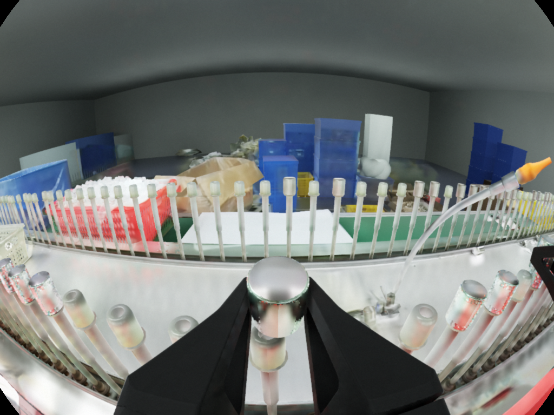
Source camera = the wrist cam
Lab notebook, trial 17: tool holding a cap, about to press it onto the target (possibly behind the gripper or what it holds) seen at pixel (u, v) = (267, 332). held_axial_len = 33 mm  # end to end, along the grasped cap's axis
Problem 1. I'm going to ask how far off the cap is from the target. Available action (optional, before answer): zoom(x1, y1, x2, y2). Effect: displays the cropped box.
zoom(200, 240, 360, 400)
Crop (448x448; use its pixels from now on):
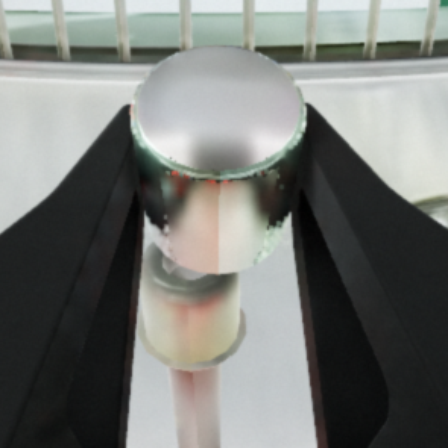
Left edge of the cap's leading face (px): x=146, y=212
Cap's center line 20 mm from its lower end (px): x=217, y=151
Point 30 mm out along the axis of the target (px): x=183, y=153
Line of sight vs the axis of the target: 37°
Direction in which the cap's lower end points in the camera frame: [0.00, 0.83, 0.56]
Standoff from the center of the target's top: 15 mm
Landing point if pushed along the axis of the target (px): x=217, y=260

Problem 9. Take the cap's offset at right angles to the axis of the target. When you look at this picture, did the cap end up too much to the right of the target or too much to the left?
right

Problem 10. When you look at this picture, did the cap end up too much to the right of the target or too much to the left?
right

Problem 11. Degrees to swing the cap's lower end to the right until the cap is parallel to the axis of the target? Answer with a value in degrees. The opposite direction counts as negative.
0

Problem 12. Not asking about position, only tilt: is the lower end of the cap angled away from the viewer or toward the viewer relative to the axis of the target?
Away

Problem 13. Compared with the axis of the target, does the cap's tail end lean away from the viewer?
No
